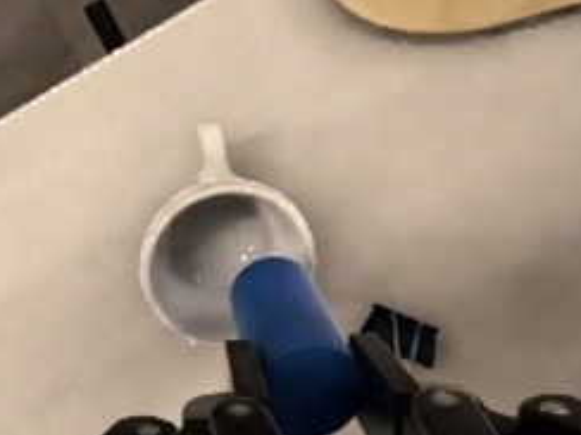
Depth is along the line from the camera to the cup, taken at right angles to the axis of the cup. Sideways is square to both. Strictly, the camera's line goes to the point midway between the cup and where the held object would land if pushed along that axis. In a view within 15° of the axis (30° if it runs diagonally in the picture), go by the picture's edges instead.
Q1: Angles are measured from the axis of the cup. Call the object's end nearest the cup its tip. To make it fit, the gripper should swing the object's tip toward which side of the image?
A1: Left

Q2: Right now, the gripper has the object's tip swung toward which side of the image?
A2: Right

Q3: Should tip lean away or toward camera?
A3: away

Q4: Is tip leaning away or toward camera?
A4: toward

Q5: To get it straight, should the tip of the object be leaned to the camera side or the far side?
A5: Lean it 2° to the far side.

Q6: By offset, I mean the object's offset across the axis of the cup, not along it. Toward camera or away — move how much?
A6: 11.2 mm toward the camera.

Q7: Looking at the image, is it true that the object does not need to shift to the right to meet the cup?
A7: Yes

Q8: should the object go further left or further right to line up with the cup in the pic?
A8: further left

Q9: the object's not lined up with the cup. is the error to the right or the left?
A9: to the right
